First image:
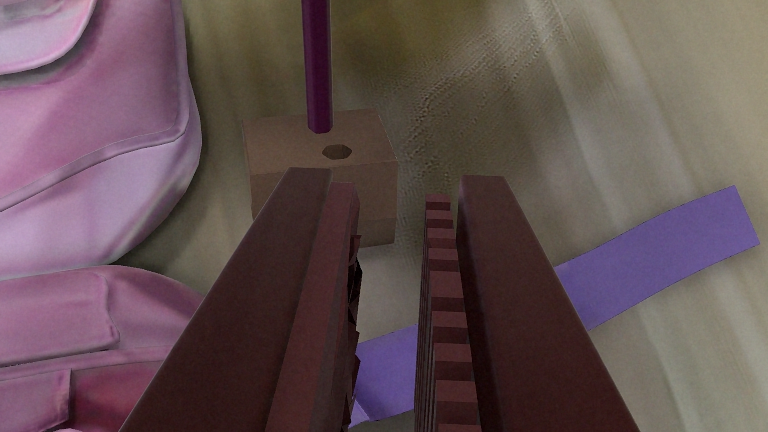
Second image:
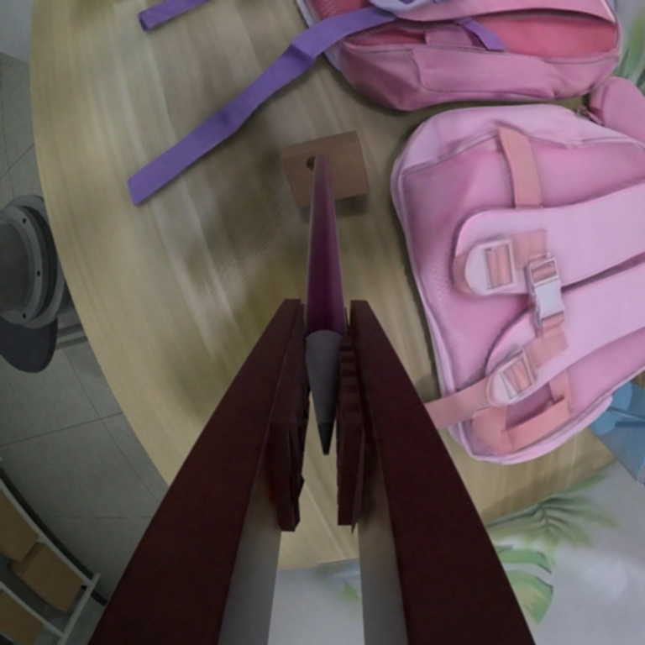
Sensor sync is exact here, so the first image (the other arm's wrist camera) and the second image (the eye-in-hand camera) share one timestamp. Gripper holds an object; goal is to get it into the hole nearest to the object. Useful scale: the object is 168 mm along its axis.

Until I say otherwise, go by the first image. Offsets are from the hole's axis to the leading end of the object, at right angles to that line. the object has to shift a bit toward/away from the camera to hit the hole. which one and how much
away, 7 mm
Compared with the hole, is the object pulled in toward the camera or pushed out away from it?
Pulled in
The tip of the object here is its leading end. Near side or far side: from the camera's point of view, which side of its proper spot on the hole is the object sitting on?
Near side
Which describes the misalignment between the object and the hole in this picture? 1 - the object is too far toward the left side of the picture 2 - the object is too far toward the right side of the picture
1
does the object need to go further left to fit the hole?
no
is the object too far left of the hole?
yes
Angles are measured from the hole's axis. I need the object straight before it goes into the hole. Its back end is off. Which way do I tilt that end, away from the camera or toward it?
Away from the camera.
